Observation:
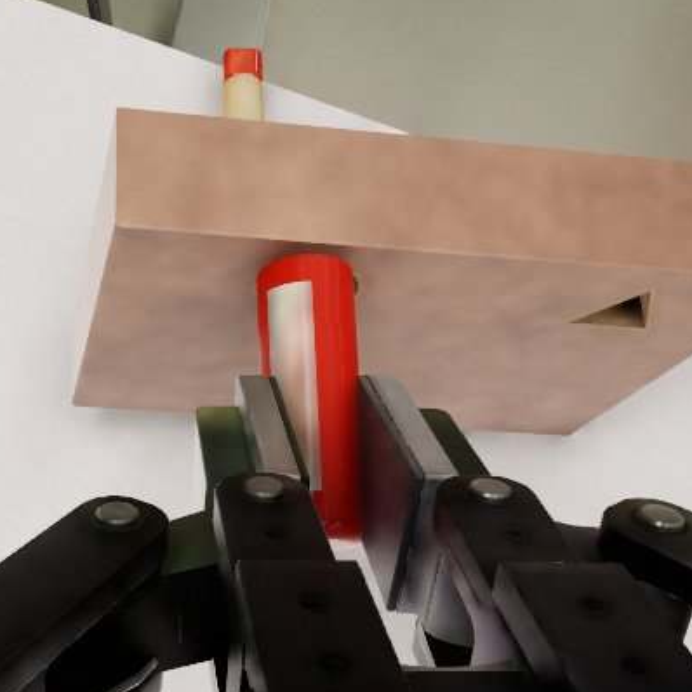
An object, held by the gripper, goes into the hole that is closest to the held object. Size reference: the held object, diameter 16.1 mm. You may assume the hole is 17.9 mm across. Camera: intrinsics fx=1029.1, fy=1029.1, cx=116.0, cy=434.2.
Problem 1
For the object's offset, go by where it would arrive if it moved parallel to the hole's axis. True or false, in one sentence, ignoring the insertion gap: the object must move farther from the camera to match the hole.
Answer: True, it must move farther from the camera.

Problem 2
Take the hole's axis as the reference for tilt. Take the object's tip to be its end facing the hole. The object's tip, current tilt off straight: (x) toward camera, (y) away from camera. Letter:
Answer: x

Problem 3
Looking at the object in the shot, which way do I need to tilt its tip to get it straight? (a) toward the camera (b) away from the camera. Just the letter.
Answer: b

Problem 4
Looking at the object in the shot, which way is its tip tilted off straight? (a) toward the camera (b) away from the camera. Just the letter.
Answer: a
